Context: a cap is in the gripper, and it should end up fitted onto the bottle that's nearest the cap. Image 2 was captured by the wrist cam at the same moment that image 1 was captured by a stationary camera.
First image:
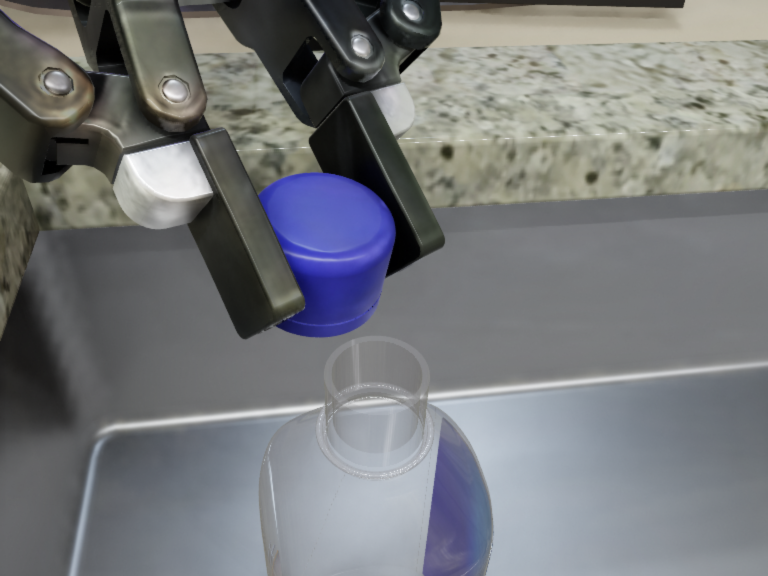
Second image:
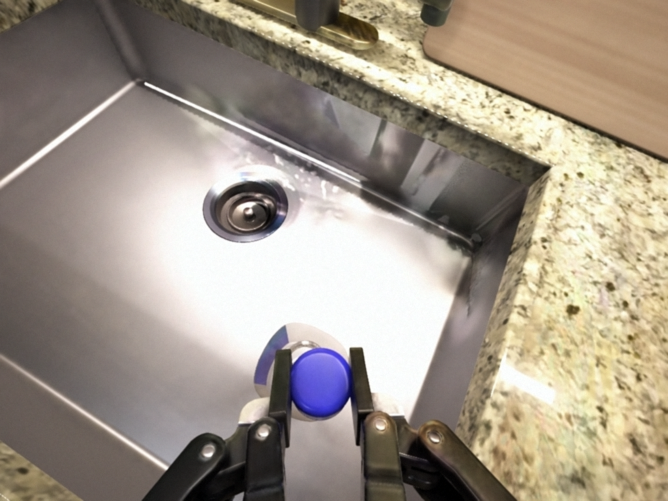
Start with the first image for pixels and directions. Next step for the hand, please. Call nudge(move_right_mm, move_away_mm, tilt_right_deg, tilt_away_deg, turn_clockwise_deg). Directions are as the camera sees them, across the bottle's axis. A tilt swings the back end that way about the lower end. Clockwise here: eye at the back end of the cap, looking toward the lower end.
nudge(14.6, -6.9, -7, 5, 0)
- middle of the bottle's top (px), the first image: (377,373)
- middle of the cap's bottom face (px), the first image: (314,286)
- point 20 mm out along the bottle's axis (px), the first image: (380,311)
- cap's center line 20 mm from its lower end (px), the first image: (323,219)
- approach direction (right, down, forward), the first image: [-0.04, 0.75, 0.66]
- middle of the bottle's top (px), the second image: (305,362)
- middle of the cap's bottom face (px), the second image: (320,387)
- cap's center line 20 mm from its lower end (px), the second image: (320,380)
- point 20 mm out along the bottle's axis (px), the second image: (305,359)
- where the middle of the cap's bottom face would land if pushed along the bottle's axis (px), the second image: (318,388)
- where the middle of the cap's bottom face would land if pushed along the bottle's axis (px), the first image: (316,352)
